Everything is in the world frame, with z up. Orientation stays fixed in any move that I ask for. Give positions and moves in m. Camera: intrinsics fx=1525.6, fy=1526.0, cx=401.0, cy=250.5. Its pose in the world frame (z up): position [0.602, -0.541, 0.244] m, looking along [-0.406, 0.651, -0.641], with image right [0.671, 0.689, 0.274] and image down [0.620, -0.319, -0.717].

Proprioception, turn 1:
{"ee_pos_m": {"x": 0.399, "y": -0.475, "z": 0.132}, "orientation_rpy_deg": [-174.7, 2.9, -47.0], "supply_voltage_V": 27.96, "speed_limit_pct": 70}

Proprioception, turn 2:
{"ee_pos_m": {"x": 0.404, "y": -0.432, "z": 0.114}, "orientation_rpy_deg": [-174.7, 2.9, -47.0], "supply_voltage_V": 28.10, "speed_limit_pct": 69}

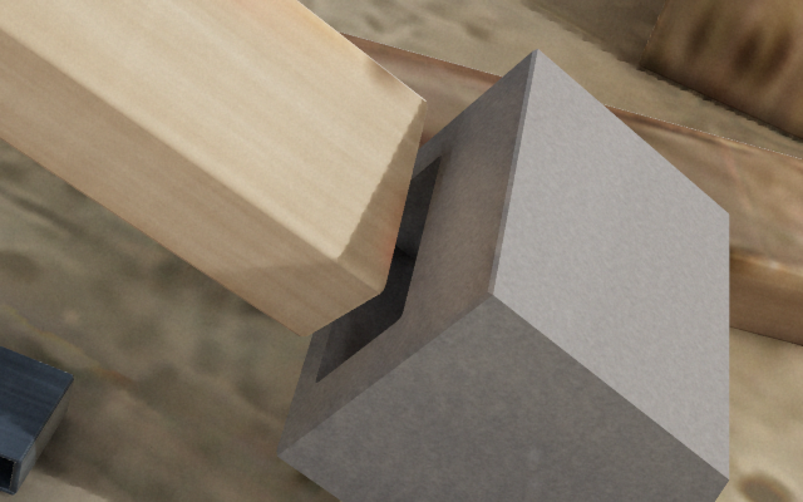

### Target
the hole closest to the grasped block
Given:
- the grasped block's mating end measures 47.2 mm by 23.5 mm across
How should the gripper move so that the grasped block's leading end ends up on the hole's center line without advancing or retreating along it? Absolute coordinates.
{"x": 0.406, "y": -0.437, "z": 0.111}
